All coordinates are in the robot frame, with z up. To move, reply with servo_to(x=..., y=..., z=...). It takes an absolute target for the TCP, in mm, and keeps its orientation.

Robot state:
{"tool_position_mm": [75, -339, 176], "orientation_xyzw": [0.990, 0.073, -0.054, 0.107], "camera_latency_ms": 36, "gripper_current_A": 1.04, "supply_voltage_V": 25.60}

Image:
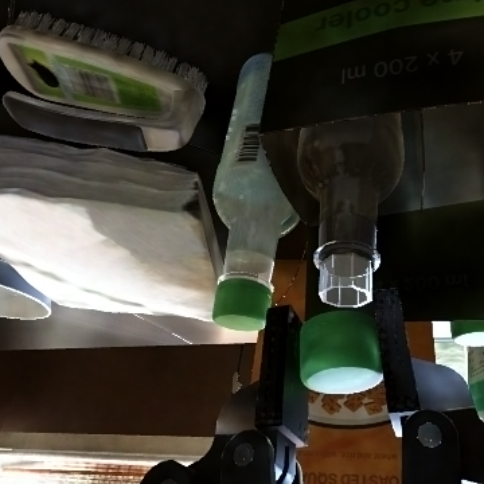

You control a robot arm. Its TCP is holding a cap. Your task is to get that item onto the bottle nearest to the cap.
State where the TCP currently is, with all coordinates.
[75, -339, 176]
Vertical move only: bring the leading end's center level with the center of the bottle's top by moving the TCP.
servo_to(x=75, y=-339, z=158)
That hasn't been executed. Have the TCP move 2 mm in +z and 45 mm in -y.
servo_to(x=75, y=-384, z=178)
